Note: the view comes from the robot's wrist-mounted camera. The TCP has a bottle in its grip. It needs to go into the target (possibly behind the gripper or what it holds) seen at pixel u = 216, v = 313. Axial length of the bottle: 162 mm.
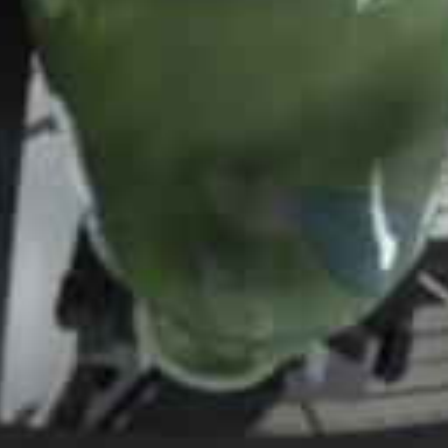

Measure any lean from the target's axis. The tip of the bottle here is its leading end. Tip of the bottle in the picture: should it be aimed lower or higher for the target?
higher
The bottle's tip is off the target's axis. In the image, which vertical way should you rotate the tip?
Up
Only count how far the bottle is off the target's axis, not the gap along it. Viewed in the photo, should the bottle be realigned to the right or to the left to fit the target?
Left
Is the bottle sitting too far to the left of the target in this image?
No
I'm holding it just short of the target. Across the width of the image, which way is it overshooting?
To the right.
